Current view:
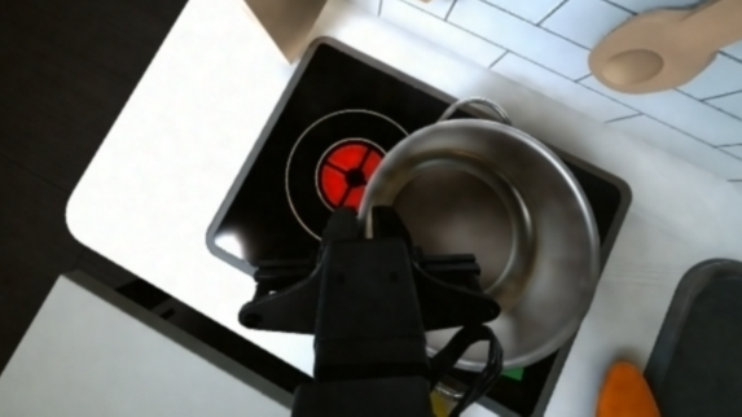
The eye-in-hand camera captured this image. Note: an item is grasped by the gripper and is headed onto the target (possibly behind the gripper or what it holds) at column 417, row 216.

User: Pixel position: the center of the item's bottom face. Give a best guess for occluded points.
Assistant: [449, 230]
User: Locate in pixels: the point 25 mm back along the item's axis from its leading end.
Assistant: [461, 232]
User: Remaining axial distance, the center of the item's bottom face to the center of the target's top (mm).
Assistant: Can't tell exactly when looking along the axis: probably 23 to 50 mm. A side view would settle it.
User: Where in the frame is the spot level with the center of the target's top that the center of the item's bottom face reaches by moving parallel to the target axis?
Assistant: [438, 223]
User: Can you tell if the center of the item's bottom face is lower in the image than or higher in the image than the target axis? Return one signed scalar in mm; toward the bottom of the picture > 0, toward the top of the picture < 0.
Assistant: 6
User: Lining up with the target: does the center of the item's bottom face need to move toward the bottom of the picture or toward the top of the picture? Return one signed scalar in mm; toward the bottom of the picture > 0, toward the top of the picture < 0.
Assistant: -6
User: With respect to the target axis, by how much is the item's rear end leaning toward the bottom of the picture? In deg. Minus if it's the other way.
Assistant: -6.8
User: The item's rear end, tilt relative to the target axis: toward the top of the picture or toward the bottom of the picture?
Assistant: up
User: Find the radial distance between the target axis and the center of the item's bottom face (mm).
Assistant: 17
